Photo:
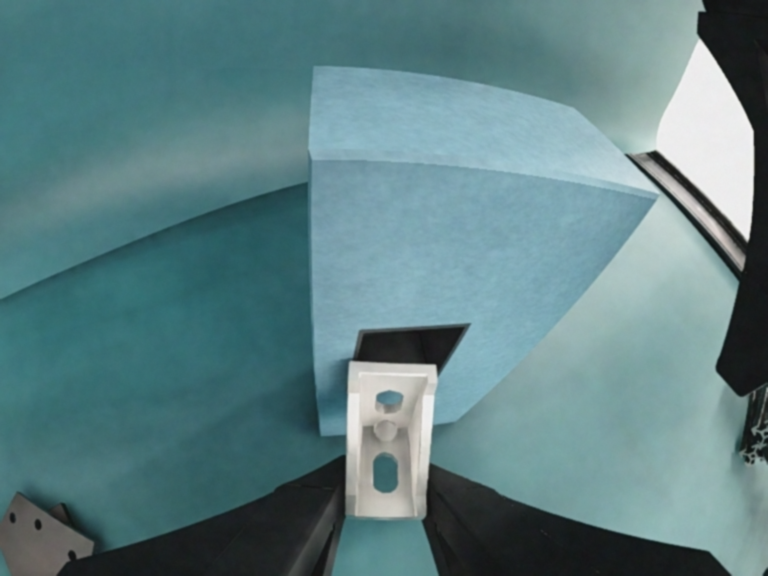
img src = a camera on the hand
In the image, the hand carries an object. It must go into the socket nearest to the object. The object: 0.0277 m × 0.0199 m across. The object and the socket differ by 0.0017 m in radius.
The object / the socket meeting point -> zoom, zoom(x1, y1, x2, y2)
zoom(320, 260, 580, 520)
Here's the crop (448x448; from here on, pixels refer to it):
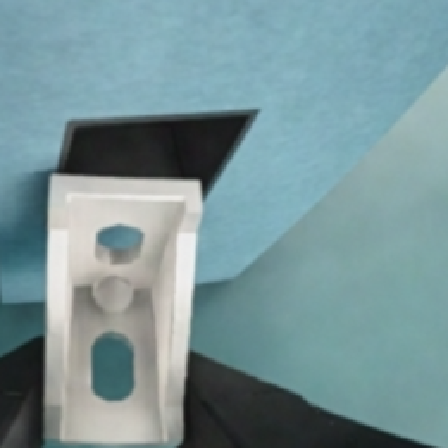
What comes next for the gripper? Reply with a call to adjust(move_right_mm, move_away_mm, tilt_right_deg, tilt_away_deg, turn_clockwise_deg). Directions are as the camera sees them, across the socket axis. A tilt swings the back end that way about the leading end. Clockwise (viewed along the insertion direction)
adjust(4.8, -4.4, 7, 13, 4)
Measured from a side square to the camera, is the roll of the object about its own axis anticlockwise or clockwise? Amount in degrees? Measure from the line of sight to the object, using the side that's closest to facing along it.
Clockwise, 4.6°
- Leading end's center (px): [117, 235]
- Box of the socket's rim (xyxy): [52, 114, 255, 223]
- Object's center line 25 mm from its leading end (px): [118, 406]
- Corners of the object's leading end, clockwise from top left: [45, 174], [204, 179], [172, 280], [48, 277]
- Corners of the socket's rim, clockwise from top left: [69, 126], [255, 114], [191, 211], [52, 223]
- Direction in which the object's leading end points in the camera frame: [0.00, -0.65, 0.76]
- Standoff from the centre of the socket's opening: 6.4 mm
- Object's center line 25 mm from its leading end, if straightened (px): [146, 409]
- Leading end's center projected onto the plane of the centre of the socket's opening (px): [110, 194]
